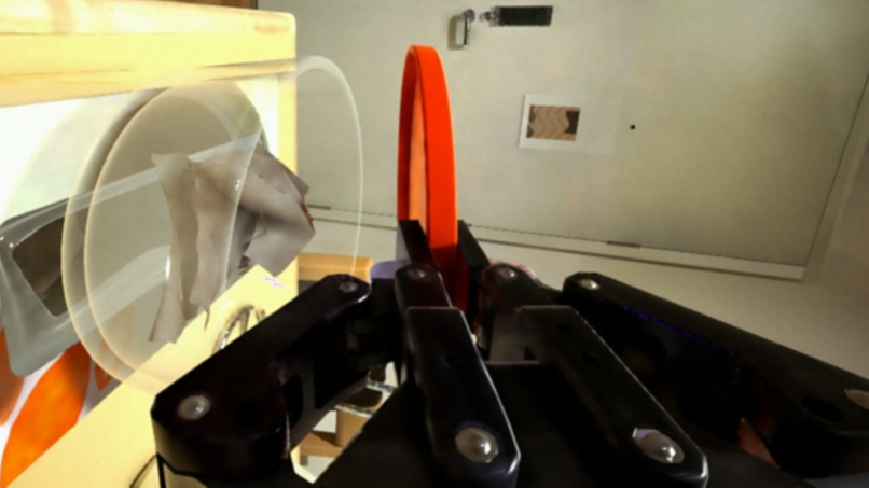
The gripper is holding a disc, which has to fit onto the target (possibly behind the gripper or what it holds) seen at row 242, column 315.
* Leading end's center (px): [406, 221]
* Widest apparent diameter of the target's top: 390 px
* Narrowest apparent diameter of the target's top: 131 px
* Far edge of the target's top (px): [358, 243]
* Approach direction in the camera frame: [-0.95, -0.10, 0.30]
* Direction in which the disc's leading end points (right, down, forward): [-1.00, 0.00, 0.07]
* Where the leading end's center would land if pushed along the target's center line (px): [342, 212]

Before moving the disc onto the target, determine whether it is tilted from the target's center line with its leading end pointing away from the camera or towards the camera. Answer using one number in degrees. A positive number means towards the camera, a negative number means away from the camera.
13

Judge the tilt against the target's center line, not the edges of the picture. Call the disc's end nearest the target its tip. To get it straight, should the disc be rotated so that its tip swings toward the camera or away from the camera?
Away from the camera

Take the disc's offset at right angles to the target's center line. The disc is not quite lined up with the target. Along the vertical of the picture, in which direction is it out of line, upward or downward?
Upward

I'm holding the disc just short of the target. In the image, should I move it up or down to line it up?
down

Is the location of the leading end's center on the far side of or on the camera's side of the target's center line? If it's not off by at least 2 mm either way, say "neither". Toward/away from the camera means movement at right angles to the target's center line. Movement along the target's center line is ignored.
Far side

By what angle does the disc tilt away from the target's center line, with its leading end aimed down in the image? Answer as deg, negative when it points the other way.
8

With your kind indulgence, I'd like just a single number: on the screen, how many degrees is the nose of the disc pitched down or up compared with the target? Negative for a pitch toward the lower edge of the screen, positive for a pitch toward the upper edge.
-8°
